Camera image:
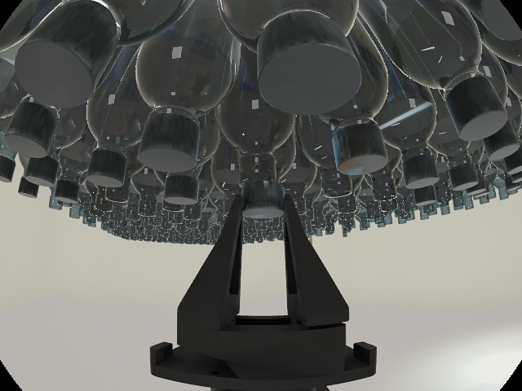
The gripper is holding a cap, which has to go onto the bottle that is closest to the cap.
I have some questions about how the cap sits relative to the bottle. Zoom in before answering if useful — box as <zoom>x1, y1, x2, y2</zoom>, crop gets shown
<zoom>210, 150, 310, 250</zoom>
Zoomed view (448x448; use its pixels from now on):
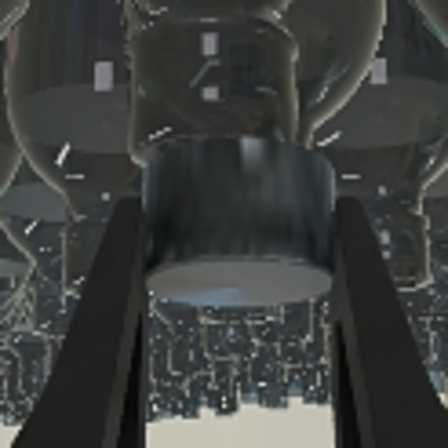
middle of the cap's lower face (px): (238, 174)
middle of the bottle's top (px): (213, 156)
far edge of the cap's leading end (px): (238, 205)
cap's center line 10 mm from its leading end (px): (239, 239)
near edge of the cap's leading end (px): (239, 137)
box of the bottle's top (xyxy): [130, 129, 296, 180]
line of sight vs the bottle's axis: 72°
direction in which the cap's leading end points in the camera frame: [0.00, -0.94, 0.33]
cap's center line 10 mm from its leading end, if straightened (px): (240, 240)
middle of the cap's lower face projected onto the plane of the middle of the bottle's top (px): (238, 159)

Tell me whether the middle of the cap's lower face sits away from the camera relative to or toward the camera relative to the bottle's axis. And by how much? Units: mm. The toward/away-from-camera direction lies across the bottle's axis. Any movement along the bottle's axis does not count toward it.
away, 2 mm

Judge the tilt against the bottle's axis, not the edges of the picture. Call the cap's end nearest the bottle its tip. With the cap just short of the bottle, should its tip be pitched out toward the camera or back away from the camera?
Out toward the camera

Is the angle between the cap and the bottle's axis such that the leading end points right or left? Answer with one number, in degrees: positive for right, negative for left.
+1
